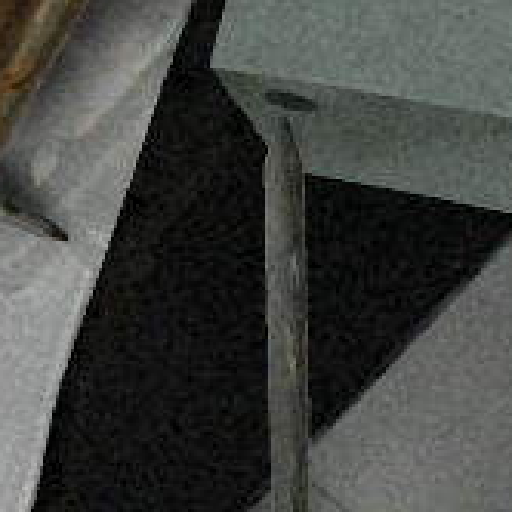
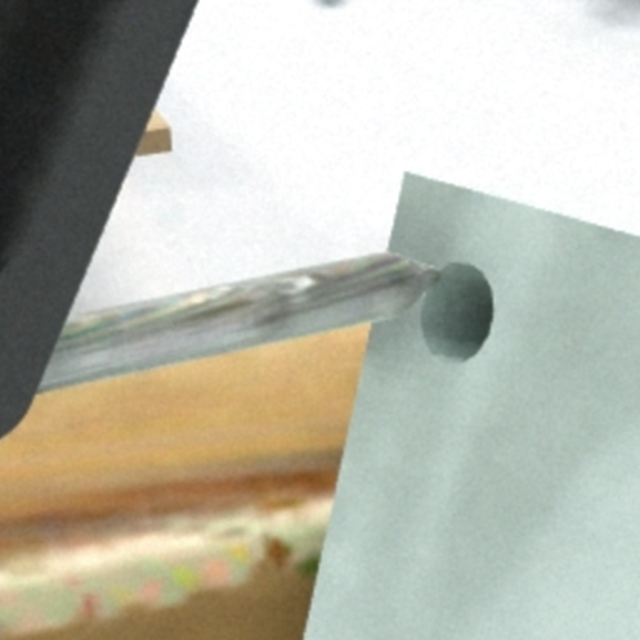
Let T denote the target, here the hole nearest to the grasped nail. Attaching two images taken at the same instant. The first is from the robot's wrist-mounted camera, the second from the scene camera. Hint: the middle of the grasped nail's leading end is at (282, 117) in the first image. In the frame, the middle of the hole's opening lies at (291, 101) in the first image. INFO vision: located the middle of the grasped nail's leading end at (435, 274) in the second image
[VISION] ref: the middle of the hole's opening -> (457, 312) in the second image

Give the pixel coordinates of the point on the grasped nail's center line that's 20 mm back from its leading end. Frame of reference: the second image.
(235, 316)

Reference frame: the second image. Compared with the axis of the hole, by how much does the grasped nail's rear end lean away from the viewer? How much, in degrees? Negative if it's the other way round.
-12

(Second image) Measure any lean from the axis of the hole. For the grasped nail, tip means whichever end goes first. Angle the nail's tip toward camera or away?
toward

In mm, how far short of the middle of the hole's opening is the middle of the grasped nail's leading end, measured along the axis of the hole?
2.4 mm

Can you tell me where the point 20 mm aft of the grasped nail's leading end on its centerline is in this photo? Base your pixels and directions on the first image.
(287, 312)

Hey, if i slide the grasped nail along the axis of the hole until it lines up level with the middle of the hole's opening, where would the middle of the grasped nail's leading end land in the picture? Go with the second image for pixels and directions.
(465, 278)

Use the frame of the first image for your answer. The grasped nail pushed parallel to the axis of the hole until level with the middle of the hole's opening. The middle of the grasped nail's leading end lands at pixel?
(288, 94)

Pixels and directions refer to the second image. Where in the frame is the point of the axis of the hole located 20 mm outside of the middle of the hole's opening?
(211, 278)

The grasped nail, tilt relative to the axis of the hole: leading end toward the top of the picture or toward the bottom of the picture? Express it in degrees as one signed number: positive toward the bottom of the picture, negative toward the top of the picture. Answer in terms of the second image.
-12

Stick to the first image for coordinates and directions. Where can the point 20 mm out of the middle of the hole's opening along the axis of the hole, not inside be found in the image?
(246, 285)

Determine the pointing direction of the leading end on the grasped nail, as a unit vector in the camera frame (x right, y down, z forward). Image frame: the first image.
[-0.02, -1.00, -0.08]
